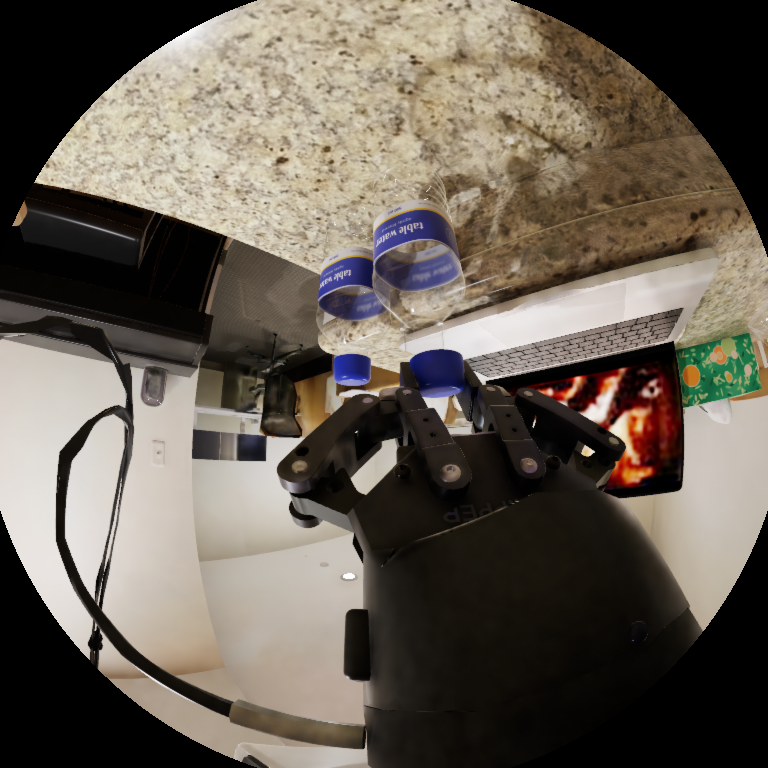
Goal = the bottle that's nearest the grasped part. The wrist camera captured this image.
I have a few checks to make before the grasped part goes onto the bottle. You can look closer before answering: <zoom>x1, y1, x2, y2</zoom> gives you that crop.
<zoom>380, 300, 510, 430</zoom>
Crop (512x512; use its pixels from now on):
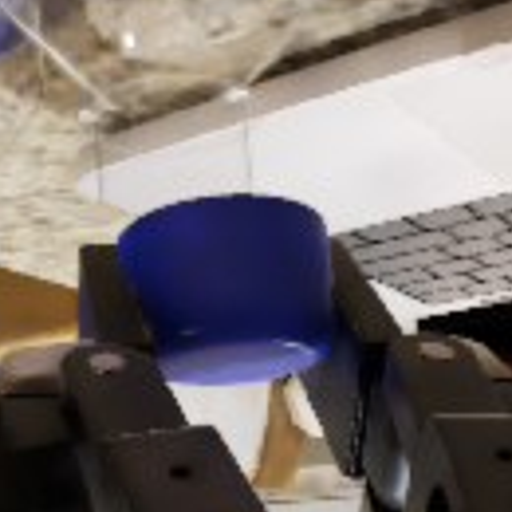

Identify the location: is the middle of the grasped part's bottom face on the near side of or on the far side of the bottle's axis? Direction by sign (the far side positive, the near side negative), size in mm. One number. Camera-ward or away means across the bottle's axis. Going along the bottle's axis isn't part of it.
-13.9

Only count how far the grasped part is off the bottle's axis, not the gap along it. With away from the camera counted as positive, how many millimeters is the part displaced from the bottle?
-13.9 mm

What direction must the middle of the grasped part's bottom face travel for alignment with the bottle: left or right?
Left

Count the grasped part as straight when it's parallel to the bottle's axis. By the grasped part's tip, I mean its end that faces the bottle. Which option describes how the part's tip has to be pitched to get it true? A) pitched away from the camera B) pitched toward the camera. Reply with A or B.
B

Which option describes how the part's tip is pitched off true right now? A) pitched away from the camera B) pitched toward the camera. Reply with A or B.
A
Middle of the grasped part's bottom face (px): (221, 235)
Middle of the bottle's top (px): (176, 197)
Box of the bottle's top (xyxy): [99, 170, 252, 221]
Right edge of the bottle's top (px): (254, 193)
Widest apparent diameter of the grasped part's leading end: 209 px
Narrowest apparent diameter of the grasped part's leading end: 78 px
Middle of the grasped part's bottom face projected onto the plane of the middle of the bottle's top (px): (216, 164)
